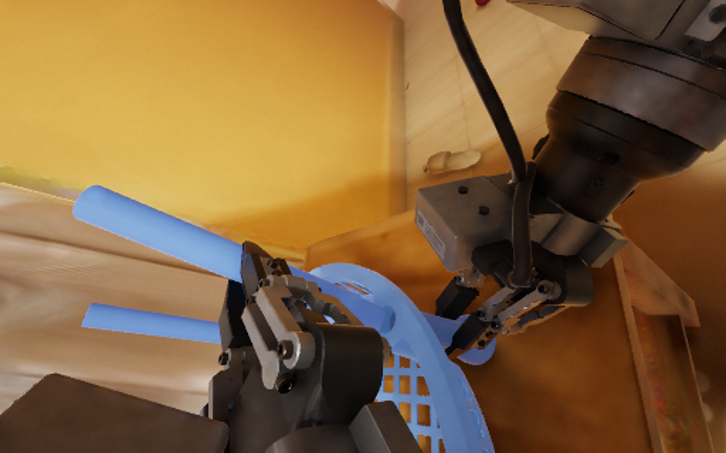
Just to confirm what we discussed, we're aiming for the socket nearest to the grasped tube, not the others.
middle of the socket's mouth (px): (385,319)
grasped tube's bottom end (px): (379,319)
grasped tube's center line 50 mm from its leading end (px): (312,292)
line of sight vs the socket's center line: 49°
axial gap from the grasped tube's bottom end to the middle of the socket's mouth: 3.3 mm
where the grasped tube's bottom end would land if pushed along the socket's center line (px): (383,320)

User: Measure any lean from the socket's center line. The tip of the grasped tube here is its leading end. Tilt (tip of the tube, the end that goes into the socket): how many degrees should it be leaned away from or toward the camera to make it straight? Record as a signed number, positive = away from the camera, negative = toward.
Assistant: 18°

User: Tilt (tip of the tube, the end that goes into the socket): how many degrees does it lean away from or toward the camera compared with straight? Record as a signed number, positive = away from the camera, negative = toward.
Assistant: -18°

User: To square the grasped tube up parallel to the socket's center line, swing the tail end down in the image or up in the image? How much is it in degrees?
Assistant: down, 9°

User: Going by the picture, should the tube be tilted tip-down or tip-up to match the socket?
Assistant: tip-up
